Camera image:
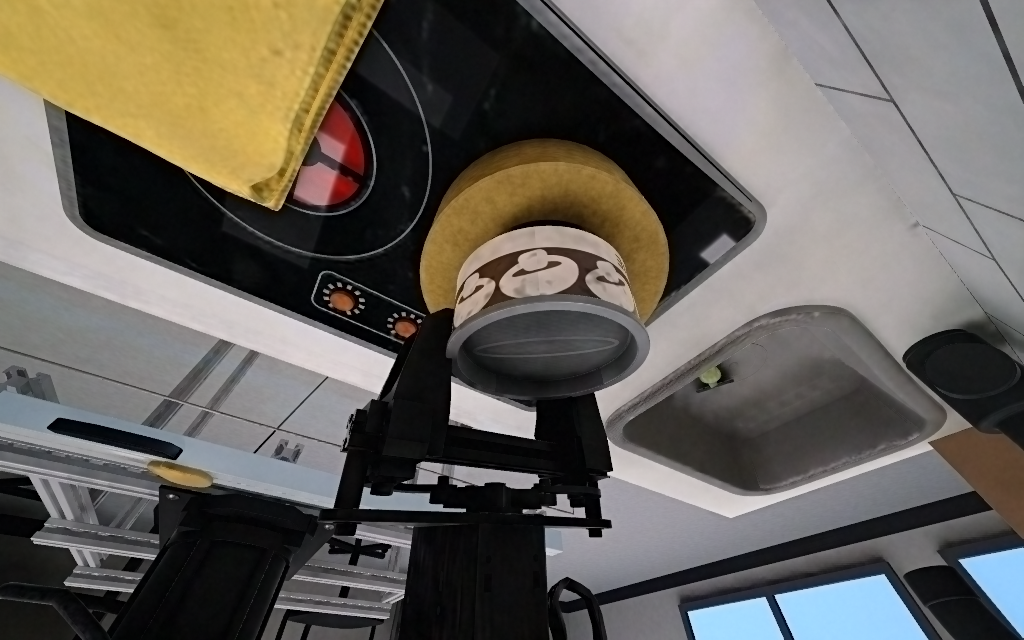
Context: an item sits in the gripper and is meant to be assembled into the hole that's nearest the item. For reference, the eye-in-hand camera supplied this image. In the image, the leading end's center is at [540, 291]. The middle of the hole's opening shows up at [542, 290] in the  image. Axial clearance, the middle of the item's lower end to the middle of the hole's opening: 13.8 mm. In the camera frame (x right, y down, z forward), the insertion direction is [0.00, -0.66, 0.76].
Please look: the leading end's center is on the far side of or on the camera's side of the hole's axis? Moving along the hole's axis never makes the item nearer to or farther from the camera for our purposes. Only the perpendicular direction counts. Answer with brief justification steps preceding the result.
Leading end at [540, 291], hole at [542, 290]
Gap along the axis ≈ 13.8 mm
Pushed straight in, it lands at [538, 271]
Its miss has a component of 19.9 px towards the camera
Scale that way ≈ 1.95 px/mm
Offset = 19.9 / 1.95 = 10.2 mm
Answer: Camera's side
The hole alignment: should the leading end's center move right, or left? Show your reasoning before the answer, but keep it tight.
Leading end at [540, 291], hole at [542, 290]
Gap along the axis ≈ 13.8 mm
Pushed straight in, it lands at [538, 271]
Its miss has a component of 2.3 px left
Scale that way ≈ 2.37 px/mm
Offset = 2.3 / 2.37 = 1.0 mm
Answer: Right
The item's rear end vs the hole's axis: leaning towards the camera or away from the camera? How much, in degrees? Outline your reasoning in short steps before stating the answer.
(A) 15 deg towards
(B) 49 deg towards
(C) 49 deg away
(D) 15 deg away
If it were straight, the item would be seen about 36° from end-on
It's seen about 51° from end-on
Its rear end leans 51 - 36 = 15° away from the camera, so its leading end points towards the camera
Answer: D
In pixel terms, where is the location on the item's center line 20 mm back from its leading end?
[544, 335]
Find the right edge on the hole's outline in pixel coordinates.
[619, 281]
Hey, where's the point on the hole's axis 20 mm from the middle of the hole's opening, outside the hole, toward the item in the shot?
[546, 321]
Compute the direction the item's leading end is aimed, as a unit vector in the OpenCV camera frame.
[-0.01, -0.82, 0.57]
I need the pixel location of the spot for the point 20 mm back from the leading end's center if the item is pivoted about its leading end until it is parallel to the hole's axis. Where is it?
[544, 326]
